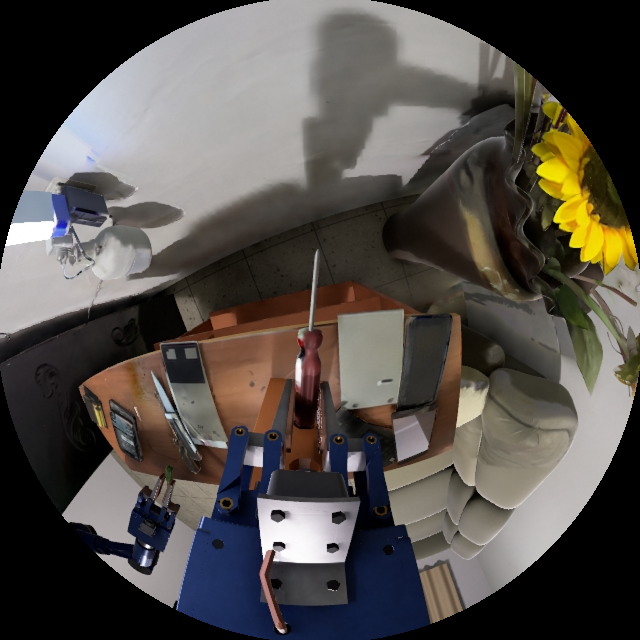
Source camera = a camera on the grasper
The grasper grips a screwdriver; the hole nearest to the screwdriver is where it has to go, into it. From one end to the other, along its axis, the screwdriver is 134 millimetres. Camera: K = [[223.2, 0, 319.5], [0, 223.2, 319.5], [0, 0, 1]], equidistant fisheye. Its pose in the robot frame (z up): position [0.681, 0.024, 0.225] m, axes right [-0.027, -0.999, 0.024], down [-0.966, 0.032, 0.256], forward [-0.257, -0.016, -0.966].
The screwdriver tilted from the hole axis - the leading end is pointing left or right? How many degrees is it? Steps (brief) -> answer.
Leading end at (305, 420)
50 mm back along its center line: (308, 371)
If it were straight, that would be at (308, 368)
The difference has a component of 0.7 px right
At about 1.38 px/mm, that's 0.7 / 1.38 = 0.5 mm
Its tail end leans asin(0.5 / 50) = 1° that way, so its leading end points left
Answer: Left, 1 deg
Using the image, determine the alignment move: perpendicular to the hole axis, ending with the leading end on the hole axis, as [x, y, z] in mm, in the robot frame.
[0.0, -0.4, -4.1]
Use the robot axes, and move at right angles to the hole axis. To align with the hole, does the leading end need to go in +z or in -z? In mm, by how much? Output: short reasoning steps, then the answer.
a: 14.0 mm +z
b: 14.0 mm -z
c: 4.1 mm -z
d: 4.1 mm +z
Move right ≈ 0.4 mm, along [-0.10, -1.00, 0.00]
Move away from the camera ≈ 4.1 mm, along [0.00, 0.00, -1.00]
z: 0.4 × 0.0 + 4.1 × -1.0 = -4.1 mm
Answer: c
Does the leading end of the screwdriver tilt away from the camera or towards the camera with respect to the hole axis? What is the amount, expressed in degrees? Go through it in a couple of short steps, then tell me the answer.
If it were straight, the screwdriver would be seen about 49° from end-on
It's seen about 44° from end-on
Its tail end leans 49 - 44 = 5° towards the camera, so its leading end points away from the camera
Answer: Away, 5 deg
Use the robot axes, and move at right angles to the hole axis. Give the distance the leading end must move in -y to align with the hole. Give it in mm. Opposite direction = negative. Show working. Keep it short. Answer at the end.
Move right ≈ 0.4 mm, along [-0.10, -1.00, 0.00]
Move away from the camera ≈ 4.1 mm, along [0.00, 0.00, -1.00]
y: 0.4 × -1.0 + 4.1 × 0.0 = -0.4 mm
Answer: 0.4
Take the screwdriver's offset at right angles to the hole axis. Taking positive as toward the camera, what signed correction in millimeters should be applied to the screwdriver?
-4.1 mm
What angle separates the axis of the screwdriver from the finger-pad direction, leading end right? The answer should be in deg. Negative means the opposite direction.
0
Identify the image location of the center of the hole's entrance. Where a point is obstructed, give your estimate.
(305, 420)
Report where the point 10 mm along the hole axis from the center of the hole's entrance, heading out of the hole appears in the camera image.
(306, 412)
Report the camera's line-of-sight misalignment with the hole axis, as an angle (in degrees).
49 deg
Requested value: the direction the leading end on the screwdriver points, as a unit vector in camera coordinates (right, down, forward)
[-0.08, 0.93, 0.35]
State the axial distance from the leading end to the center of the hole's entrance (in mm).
4.6 mm
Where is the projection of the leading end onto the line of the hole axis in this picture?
(305, 417)
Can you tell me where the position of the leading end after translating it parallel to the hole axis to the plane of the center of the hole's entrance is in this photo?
(305, 423)
